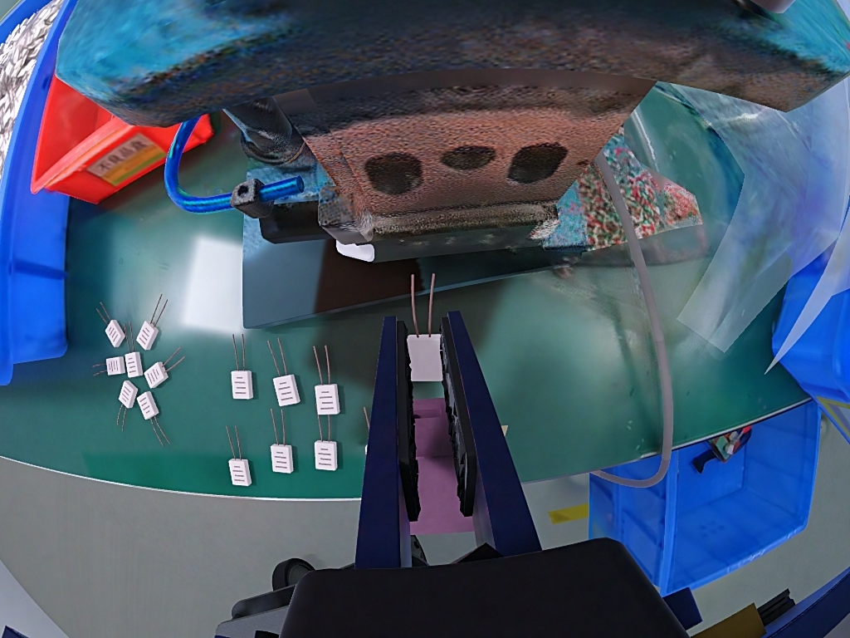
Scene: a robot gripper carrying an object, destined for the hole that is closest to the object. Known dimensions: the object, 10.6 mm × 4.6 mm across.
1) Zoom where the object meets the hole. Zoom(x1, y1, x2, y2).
zoom(300, 230, 520, 450)
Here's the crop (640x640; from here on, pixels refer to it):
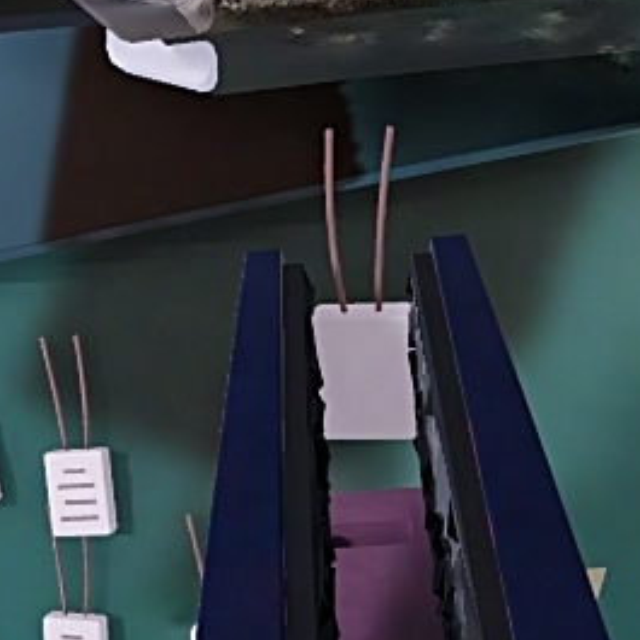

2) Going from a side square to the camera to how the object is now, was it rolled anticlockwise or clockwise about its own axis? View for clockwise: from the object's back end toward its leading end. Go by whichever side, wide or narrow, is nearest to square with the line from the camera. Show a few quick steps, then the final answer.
Across its leading end, its midline runs from x=324, y=430 to x=419, y=430
Square to the camera, that would run from x=323, y=434 to x=419, y=426
So it's rolled about 9° clockwise
=> clockwise

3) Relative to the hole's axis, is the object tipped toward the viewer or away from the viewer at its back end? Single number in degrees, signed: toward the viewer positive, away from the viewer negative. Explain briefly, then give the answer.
If it were straight, the object would be seen about 62° from end-on
It's seen about 61° from end-on
Its back end leans 62 - 61 = 1° toward the viewer, so its leading end points away from the viewer
=> 1

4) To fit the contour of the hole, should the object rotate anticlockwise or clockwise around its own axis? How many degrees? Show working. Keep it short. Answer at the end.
Across its leading end, its midline runs from x=324, y=430 to x=419, y=430
Matched to the hole, that would run from x=323, y=433 to x=419, y=427
So it's rolled about 6° clockwise
=> 6° anticlockwise

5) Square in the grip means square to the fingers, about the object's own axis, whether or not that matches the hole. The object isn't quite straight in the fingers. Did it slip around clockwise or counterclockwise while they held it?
It slipped around clockwise, 10 degrees.

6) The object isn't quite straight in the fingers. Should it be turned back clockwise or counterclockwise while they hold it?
It should be turned back counterclockwise, 10 degrees.

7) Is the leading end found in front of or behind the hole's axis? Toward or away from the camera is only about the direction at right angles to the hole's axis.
in front

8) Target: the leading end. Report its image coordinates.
x=371, y=430

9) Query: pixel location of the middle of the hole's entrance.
x=366, y=534

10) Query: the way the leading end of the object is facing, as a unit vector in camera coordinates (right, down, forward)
[0.07, 0.93, 0.35]

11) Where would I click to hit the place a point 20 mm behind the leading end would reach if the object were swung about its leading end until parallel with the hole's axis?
x=355, y=261

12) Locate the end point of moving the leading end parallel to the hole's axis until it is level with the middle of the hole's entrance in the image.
x=382, y=554

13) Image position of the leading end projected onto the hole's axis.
x=354, y=413

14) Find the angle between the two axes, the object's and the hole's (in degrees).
1
